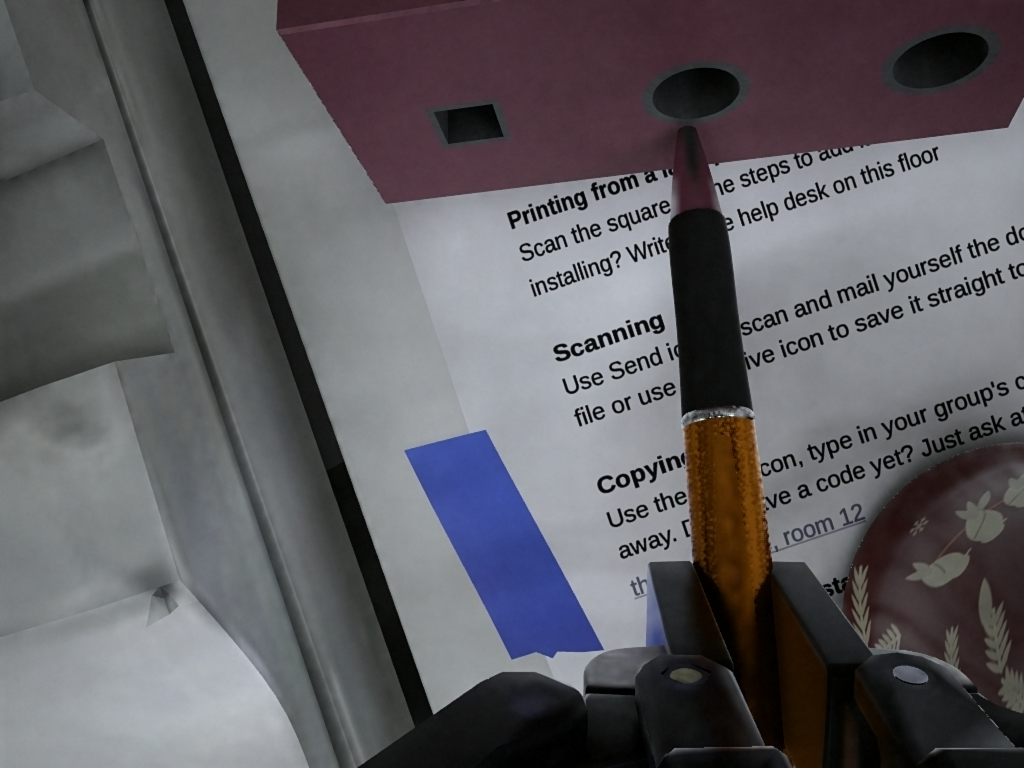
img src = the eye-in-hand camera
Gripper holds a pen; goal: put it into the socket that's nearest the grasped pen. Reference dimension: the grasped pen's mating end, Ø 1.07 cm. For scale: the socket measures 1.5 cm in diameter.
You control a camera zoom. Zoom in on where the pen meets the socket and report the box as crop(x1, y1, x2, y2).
crop(570, 30, 860, 320)
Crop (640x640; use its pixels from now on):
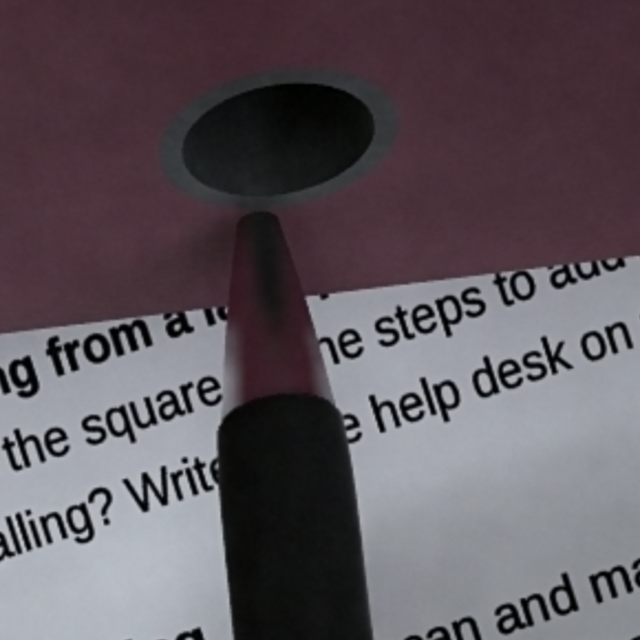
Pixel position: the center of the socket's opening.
(277, 141)
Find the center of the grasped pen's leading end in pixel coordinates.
(257, 222)
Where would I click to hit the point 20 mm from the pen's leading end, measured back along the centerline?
(280, 440)
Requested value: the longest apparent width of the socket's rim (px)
195
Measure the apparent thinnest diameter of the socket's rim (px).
109
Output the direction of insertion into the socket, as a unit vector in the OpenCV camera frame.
[-0.03, -0.95, 0.32]
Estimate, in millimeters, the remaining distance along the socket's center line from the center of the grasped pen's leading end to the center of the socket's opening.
0.6 mm
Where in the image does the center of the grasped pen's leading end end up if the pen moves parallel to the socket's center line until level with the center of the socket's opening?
(257, 215)
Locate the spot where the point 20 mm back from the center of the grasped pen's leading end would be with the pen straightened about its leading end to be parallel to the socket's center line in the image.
(279, 438)
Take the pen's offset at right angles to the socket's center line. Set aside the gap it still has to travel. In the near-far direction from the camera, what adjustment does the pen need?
Move it nearer the camera.
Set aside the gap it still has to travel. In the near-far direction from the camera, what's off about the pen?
It's too far from the camera.
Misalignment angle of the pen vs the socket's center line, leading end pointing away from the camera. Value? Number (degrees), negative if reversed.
-1
